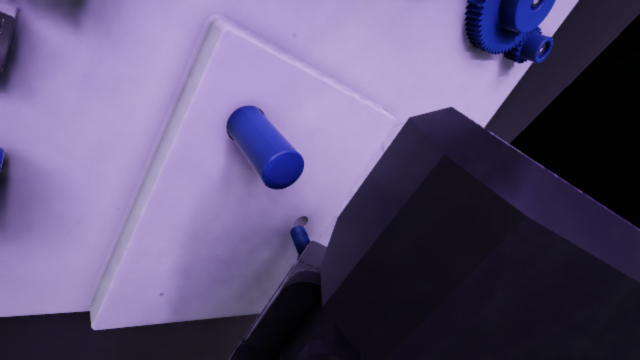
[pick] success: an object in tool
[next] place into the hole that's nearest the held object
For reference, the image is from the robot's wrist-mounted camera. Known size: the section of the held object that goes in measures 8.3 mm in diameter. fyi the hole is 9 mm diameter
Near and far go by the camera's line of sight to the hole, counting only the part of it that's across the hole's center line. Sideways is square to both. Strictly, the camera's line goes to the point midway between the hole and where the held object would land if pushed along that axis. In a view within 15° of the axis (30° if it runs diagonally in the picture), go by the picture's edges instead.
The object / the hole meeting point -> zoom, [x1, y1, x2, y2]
[230, 170, 330, 270]
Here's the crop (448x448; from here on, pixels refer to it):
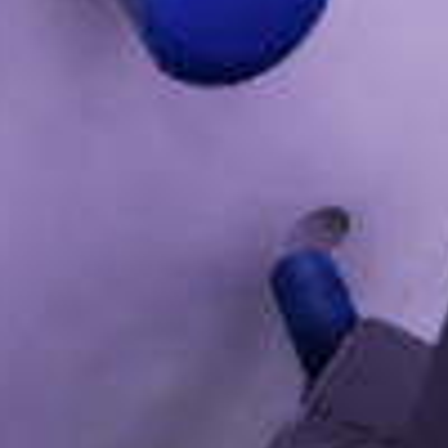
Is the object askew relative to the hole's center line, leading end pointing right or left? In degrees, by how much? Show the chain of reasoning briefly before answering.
Leading end at (302, 273)
10 mm back along its center line: (327, 330)
If it were straight, that would be at (342, 329)
The difference has a component of 12.7 px left
At about 8.77 px/mm, that's 12.7 / 8.77 = 1.4 mm
Its rear end leans asin(1.4 / 10) = 8° that way, so its leading end points right
=> Right, 8 degrees
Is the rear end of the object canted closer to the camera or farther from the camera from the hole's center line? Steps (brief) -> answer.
Leading end at (302, 273)
10 mm back along its center line: (327, 330)
If it were straight, that would be at (342, 329)
The difference has a component of 6.8 px closer to the camera
At about 5.02 px/mm, that's 6.8 / 5.02 = 1.4 mm
Its rear end leans asin(1.4 / 10) = 8° that way, so its leading end points farther from the camera
=> Closer
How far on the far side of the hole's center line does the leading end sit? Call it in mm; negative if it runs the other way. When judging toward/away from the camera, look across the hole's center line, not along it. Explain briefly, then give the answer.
Leading end at (302, 273), hole at (318, 236)
Gap along the axis ≈ 7.0 mm
Pushed straight in, it lands at (275, 235)
Its miss has a component of 25.5 px closer to the camera
Scale that way ≈ 5.03 px/mm
Offset = 25.5 / 5.03 = 5.1 mm
=> -5.1
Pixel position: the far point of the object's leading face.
(316, 292)
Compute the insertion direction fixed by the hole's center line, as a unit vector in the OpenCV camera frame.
[-0.51, -0.55, 0.66]
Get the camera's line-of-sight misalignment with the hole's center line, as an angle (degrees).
52 degrees
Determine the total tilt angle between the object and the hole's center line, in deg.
11 degrees
